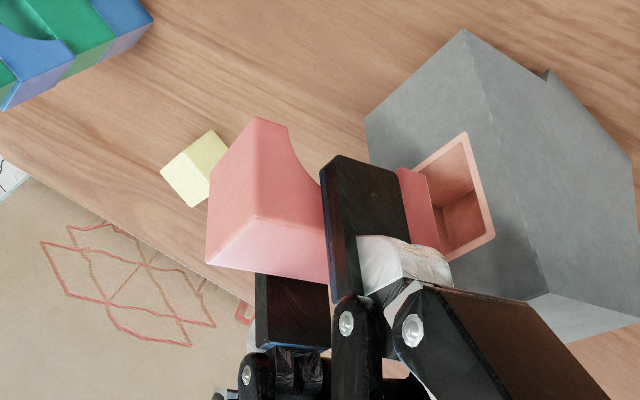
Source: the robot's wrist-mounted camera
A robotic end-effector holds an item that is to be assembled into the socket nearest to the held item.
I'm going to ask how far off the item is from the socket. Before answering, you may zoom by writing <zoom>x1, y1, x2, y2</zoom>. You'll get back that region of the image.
<zoom>220, 10, 610, 400</zoom>
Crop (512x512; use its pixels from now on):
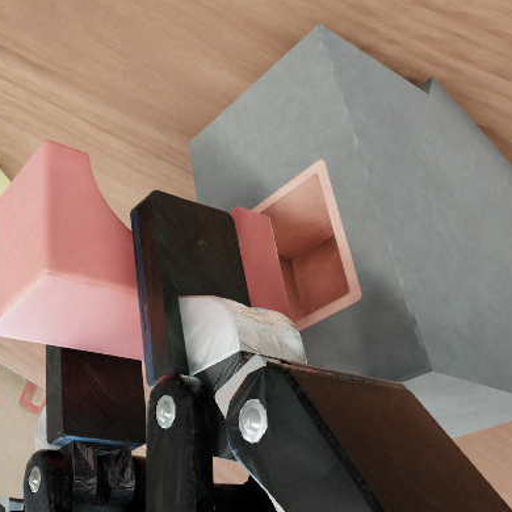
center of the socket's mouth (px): (280, 261)
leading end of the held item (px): (239, 295)
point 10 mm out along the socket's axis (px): (248, 250)
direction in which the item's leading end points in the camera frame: [0.83, 0.23, 0.51]
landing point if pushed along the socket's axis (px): (243, 297)
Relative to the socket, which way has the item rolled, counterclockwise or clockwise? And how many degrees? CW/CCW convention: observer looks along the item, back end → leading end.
clockwise, 1 degree
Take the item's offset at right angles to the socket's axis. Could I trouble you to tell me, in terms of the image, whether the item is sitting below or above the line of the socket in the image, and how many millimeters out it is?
Below, 10.7 mm
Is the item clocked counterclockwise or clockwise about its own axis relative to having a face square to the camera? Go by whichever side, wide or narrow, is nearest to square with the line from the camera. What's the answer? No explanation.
counterclockwise
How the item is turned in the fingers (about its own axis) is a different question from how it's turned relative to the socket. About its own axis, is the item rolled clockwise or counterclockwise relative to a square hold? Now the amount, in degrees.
clockwise, 1 degree
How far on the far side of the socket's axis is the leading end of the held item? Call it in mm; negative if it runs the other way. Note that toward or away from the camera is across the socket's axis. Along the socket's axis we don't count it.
8.0
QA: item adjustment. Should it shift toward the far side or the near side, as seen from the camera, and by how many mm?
Near side, 8.0 mm
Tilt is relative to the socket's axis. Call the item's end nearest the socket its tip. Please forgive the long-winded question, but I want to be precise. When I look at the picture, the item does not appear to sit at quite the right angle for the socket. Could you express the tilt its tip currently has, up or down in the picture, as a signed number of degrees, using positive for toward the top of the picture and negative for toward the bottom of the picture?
+2°
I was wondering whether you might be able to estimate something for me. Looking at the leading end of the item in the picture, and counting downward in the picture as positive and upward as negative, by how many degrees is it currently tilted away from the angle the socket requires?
-2°
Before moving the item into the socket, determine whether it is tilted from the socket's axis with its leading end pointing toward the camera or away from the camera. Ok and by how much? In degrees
0 degrees
